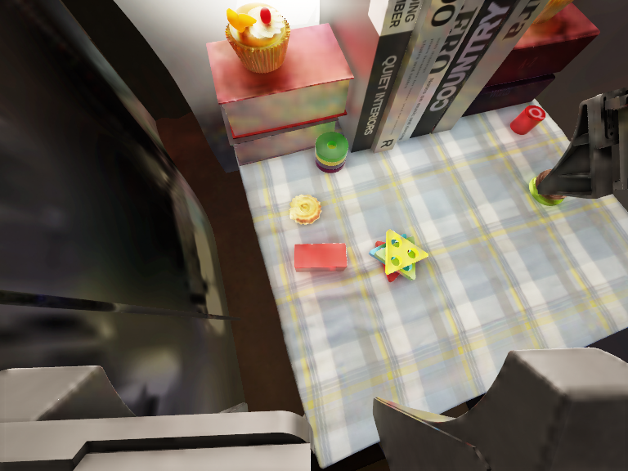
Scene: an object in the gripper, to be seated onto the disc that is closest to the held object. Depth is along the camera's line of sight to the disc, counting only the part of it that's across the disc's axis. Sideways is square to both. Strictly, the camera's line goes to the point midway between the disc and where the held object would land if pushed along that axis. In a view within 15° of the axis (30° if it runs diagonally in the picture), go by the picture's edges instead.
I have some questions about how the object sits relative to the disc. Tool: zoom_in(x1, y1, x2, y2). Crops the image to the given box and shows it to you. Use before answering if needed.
zoom_in(500, 150, 600, 250)
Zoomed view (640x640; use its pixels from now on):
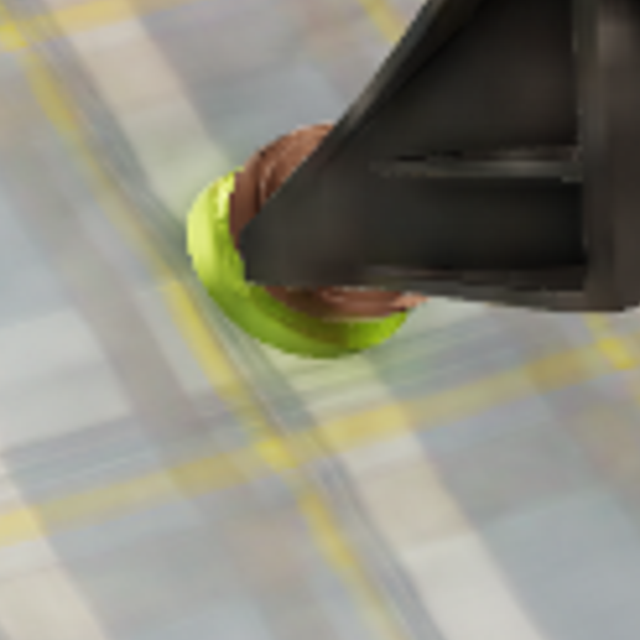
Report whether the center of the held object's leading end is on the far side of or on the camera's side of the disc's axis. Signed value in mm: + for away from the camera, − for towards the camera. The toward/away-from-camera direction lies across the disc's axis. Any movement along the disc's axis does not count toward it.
1.9
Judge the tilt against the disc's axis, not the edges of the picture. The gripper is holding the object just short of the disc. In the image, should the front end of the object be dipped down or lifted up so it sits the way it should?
down
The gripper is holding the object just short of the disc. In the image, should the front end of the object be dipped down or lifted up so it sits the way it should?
down
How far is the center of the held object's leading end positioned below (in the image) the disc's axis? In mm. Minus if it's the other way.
-2.4
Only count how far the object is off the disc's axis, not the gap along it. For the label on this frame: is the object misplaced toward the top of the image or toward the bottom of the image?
Top
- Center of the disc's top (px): (312, 250)
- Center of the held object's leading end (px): (329, 227)
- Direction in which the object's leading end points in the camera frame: [-0.04, 0.19, 0.98]
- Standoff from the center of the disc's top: 4.5 mm
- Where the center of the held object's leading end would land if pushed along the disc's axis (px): (310, 238)
